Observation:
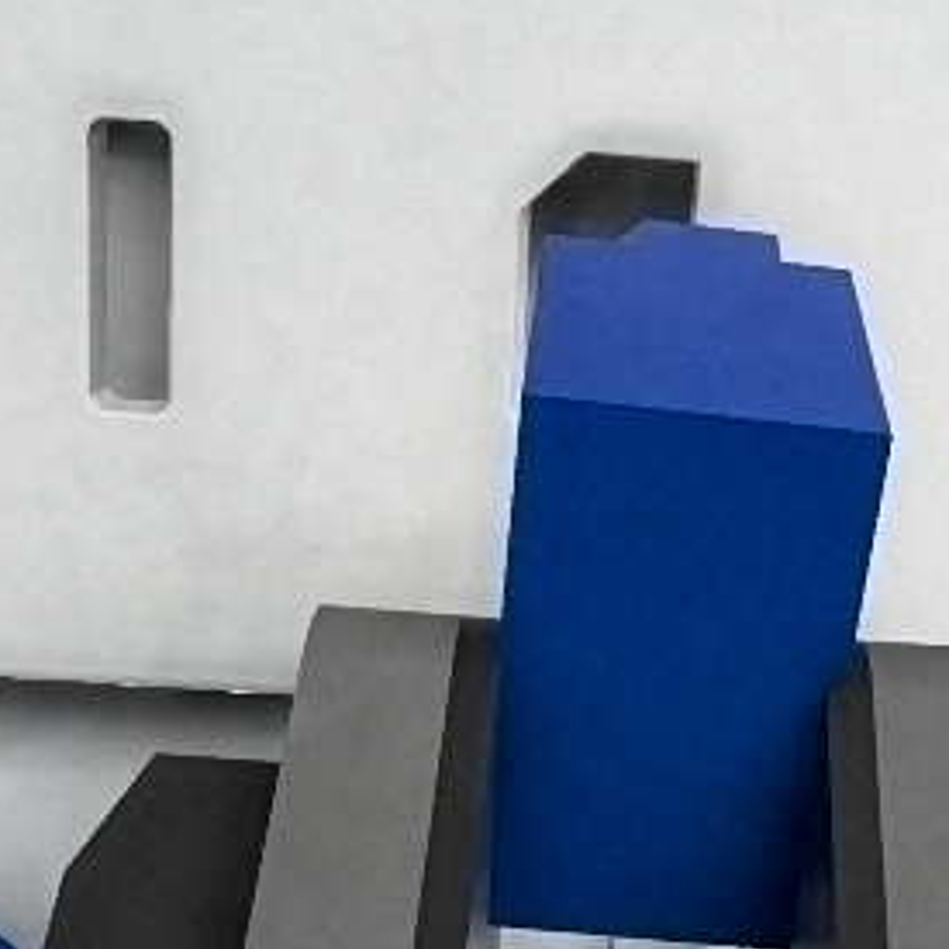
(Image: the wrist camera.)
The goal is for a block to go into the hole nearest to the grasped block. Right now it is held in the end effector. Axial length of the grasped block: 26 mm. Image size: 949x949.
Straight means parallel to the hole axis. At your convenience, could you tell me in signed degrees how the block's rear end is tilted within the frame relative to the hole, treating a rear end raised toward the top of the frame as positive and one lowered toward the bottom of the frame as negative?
-13°

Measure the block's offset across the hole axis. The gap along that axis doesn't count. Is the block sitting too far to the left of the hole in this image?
No

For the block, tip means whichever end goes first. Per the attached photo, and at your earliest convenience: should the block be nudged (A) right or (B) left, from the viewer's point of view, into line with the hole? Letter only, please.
B

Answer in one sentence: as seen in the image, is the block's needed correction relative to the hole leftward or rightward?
Its needed correction is leftward.
